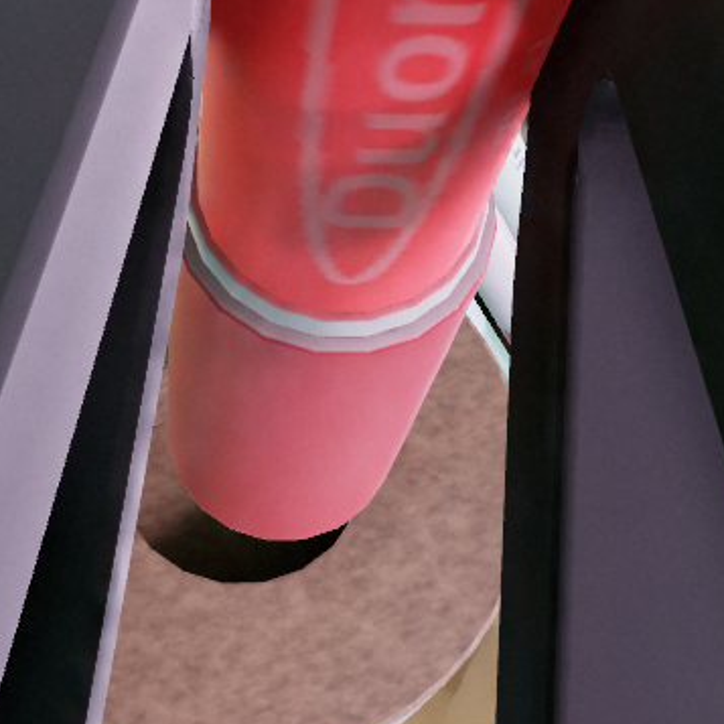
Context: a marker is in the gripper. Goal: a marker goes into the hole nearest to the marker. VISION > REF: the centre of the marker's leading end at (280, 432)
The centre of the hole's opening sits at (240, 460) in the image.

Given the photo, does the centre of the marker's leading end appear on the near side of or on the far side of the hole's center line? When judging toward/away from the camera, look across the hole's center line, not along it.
near side
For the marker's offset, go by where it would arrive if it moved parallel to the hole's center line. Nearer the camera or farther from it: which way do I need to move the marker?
Farther from it.
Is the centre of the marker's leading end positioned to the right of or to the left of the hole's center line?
right
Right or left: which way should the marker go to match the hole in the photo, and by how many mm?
Left, 3.2 mm
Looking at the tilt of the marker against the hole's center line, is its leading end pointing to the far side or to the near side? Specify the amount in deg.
far side, 1°
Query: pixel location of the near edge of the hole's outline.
(215, 582)
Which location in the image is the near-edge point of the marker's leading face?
(259, 541)
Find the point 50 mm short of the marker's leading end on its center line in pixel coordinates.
(347, 148)
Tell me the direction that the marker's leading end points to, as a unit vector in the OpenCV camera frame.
[-0.08, 0.39, 0.92]
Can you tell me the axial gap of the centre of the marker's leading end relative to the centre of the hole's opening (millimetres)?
17.3 mm
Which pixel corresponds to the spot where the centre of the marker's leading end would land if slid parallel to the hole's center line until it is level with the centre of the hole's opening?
(266, 489)
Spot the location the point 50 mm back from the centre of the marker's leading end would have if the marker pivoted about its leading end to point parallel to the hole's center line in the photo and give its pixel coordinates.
(349, 141)
